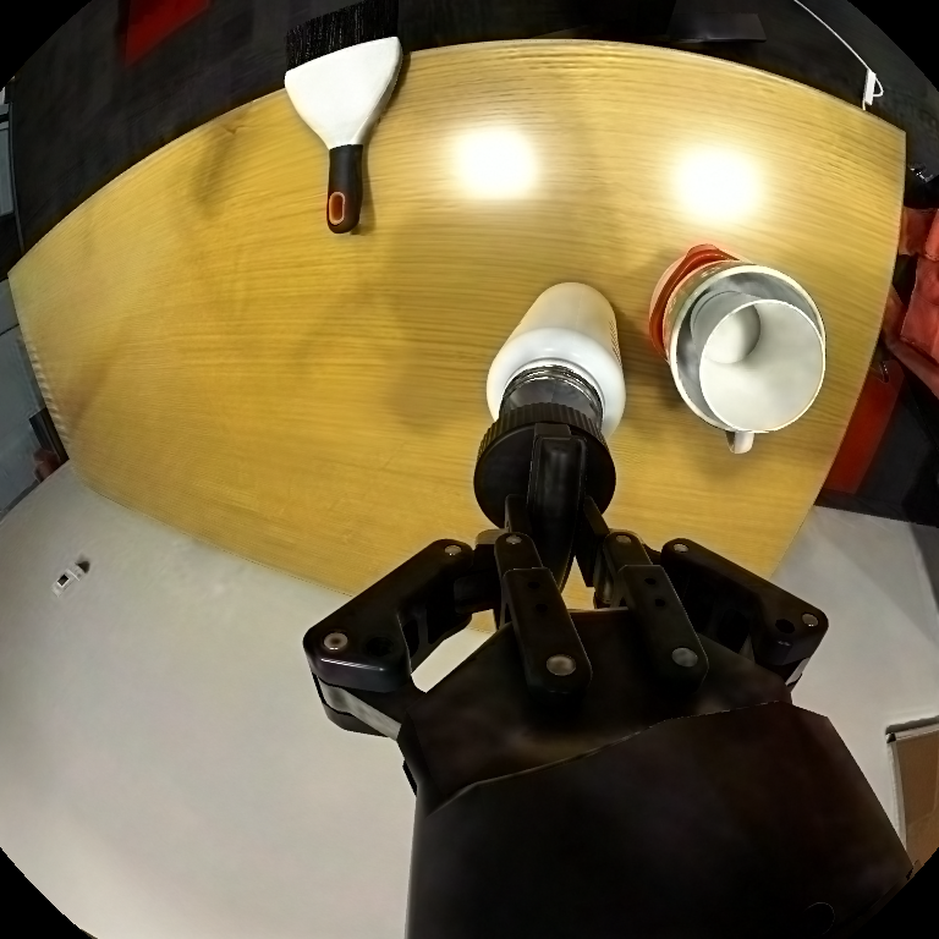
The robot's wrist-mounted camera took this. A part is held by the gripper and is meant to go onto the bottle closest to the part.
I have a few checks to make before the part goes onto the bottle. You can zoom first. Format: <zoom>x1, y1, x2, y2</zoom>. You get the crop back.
<zoom>440, 390, 690, 640</zoom>
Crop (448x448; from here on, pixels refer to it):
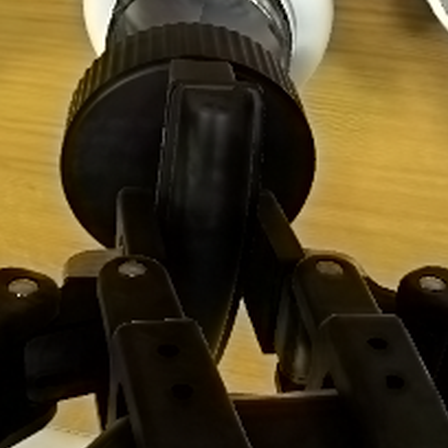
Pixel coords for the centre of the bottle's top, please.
x=194, y=62
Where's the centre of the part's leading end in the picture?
x=185, y=130
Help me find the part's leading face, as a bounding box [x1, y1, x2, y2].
[67, 21, 301, 223]
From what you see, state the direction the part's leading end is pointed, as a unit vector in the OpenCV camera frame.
[0.10, -0.54, 0.84]
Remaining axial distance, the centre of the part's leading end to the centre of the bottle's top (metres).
0.0287 m
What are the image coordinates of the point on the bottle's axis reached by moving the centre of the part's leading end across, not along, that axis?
x=181, y=109
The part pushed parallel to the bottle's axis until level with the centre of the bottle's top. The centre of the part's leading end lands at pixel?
x=197, y=81
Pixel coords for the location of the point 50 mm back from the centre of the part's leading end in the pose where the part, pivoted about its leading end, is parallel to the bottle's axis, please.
x=153, y=246
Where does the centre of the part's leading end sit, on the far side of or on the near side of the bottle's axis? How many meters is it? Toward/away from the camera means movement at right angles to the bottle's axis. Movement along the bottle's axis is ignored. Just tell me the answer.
Far side, 0.0064 m
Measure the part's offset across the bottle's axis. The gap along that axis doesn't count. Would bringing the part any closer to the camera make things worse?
No
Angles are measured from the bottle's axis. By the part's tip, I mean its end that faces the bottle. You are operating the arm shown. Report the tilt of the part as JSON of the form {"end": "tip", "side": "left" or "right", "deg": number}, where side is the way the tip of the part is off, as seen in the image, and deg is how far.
{"end": "tip", "side": "left", "deg": 10}
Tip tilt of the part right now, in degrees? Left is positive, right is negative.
+10°
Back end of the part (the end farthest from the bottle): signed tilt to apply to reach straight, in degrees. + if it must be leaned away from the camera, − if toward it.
4°
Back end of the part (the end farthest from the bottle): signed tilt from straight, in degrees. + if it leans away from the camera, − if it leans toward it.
-4°
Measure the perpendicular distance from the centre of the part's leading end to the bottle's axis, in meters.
0.0069 m
